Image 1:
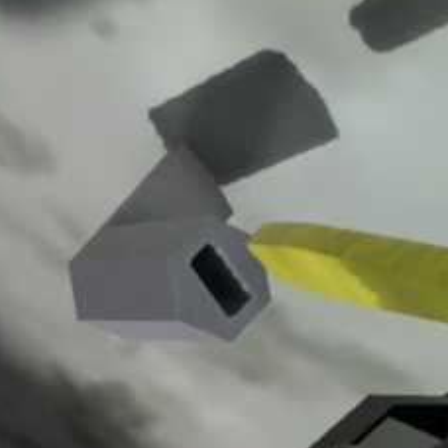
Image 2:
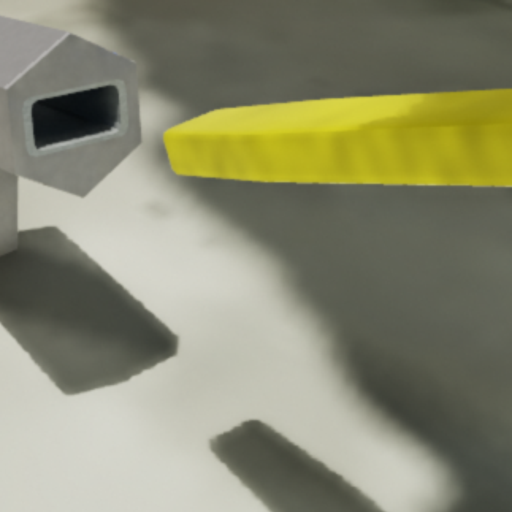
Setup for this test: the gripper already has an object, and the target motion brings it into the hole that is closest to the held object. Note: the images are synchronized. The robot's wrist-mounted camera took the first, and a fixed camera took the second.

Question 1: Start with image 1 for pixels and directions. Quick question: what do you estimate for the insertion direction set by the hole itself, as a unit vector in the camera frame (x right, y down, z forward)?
[-0.47, 0.09, 0.88]
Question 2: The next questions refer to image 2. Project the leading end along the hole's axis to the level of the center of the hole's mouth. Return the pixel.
(110, 112)
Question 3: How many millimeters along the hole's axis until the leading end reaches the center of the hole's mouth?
21.0 mm
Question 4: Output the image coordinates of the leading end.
(194, 141)
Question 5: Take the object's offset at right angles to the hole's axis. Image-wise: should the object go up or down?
Down
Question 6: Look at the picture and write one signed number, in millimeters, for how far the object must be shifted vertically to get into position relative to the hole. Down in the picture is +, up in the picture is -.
+2.3 mm
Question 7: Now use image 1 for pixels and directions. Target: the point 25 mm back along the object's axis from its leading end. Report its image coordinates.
(339, 264)
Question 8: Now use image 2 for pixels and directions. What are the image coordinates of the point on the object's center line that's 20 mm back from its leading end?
(294, 139)
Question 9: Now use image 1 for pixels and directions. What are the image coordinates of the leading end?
(270, 250)
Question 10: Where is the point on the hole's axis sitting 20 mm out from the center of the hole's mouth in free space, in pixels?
(283, 276)
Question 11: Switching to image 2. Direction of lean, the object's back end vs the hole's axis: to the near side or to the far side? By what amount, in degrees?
near side, 5°
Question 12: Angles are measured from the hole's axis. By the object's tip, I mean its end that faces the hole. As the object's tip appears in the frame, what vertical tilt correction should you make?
Tip tilted up
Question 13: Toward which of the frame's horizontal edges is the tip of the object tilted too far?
Toward the bottom edge
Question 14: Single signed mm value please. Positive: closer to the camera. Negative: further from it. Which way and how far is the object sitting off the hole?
-5.0
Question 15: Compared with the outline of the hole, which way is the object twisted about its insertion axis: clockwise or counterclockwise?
It's twisted counterclockwise.
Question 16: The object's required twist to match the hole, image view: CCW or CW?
CW
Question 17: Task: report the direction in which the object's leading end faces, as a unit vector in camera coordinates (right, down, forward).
[-0.50, 0.05, 0.86]
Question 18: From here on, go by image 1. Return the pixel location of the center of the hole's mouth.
(221, 279)
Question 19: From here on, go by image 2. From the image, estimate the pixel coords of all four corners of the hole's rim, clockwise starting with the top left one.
(30, 101), (117, 83), (121, 131), (35, 152)
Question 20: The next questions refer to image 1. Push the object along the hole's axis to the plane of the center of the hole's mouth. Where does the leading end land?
(206, 255)
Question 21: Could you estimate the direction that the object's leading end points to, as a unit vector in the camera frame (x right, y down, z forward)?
[-0.30, -0.03, 0.95]
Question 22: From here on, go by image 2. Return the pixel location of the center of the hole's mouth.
(77, 117)
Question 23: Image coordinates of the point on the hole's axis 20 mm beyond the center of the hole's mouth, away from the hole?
(154, 146)
